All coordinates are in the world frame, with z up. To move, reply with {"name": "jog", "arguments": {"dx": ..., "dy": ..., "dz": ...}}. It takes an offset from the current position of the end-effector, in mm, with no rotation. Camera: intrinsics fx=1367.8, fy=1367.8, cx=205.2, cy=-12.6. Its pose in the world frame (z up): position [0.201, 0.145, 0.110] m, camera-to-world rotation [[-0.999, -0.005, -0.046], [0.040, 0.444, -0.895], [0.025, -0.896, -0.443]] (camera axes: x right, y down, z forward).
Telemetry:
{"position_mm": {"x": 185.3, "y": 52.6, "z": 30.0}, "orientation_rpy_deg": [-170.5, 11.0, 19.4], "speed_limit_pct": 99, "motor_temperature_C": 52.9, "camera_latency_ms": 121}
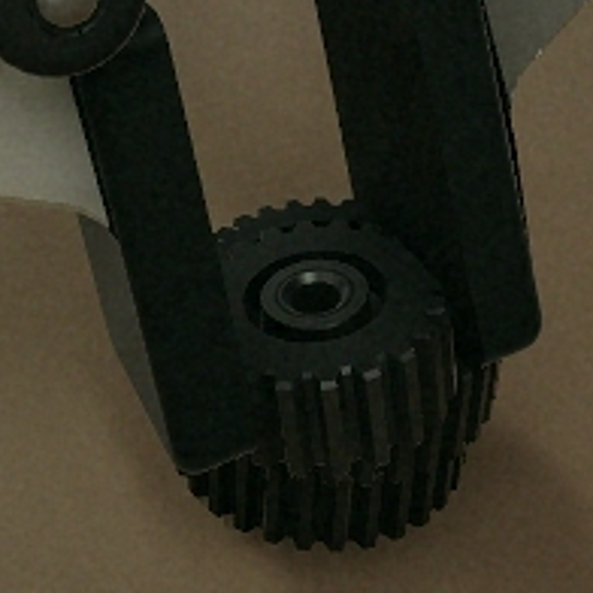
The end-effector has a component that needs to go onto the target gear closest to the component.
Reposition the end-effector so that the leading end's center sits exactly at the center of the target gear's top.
{"name": "jog", "arguments": {"dx": -4.4, "dy": -19.6, "dz": -5.3}}
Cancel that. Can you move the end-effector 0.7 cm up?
{"name": "jog", "arguments": {"dx": 0.0, "dy": 0.0, "dz": 7.0}}
